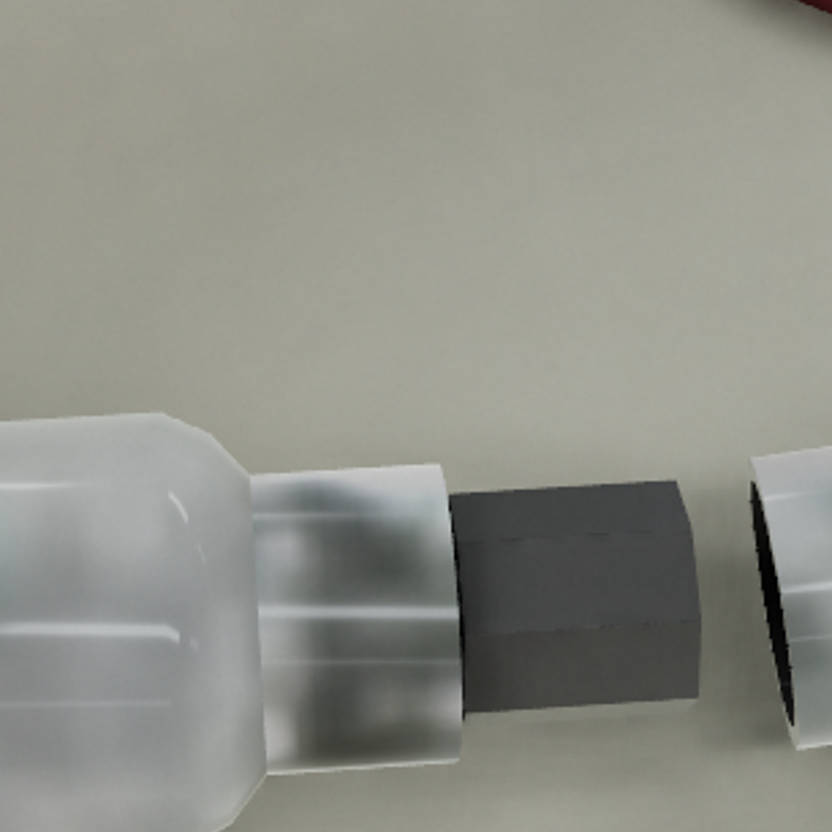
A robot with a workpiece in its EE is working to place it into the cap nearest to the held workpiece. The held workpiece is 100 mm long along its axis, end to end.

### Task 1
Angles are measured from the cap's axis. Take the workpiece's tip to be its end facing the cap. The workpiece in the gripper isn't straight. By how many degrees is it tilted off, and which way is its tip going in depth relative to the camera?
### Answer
7°, tip away from the camera
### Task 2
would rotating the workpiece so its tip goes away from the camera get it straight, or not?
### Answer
no
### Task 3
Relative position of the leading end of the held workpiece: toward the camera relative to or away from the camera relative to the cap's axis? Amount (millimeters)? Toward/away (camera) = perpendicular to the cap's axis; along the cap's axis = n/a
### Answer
Unclear from this view: probably between 15 mm toward and 0 mm. A closer look or another angle would help.
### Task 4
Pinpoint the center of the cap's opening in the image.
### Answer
(772, 603)
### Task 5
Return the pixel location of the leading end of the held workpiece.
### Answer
(680, 596)
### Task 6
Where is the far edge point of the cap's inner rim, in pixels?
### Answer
(764, 603)
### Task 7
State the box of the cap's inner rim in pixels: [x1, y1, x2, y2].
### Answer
[751, 480, 794, 727]
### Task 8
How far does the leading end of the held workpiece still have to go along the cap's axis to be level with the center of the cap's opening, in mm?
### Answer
8 mm
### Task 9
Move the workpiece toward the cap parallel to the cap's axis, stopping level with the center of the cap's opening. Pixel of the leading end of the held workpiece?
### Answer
(771, 583)
